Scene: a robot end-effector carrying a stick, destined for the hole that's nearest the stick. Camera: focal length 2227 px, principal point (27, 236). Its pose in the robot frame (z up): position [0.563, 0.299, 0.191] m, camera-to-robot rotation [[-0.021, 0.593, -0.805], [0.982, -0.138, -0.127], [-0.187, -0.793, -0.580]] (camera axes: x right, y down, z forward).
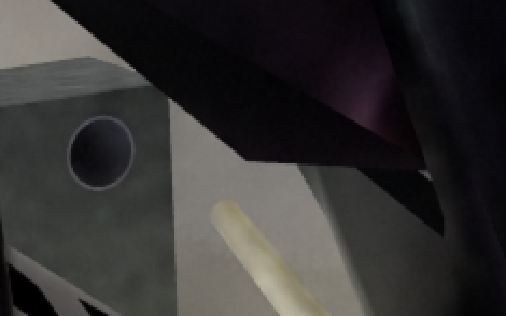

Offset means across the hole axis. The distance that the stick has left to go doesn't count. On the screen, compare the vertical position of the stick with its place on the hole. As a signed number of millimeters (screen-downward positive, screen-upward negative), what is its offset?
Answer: +1 mm

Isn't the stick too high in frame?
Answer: No

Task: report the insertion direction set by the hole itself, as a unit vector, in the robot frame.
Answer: [-0.82, -0.51, -0.26]

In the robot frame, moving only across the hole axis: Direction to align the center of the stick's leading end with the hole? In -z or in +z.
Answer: +z

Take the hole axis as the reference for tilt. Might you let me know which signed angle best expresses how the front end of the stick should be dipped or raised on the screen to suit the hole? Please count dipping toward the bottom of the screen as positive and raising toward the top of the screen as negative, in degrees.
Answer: +19°

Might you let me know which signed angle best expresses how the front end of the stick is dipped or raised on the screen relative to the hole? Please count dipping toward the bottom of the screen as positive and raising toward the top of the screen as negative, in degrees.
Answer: -19°

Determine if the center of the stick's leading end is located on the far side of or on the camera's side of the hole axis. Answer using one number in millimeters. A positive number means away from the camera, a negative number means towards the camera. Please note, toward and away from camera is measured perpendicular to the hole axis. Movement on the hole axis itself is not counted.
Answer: 1

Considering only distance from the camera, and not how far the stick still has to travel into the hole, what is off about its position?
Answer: It is too far from the camera

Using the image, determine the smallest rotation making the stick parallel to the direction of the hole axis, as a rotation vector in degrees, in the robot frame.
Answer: [5, -14, 11]

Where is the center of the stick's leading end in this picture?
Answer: (222, 210)

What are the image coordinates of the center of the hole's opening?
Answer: (101, 153)

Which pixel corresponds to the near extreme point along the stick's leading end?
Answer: (210, 206)

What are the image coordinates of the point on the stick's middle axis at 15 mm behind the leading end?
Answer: (275, 277)

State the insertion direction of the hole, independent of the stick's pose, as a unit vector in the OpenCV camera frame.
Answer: [-0.43, -0.21, 0.88]

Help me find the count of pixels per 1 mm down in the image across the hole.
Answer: 7.9

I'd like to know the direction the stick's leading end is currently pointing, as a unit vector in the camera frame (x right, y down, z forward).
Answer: [-0.32, -0.50, 0.80]

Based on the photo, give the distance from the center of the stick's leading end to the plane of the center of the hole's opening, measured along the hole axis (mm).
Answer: 29 mm

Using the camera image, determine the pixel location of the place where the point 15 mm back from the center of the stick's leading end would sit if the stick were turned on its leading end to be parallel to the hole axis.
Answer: (291, 237)

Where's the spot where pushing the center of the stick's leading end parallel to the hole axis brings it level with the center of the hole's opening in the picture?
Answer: (105, 164)
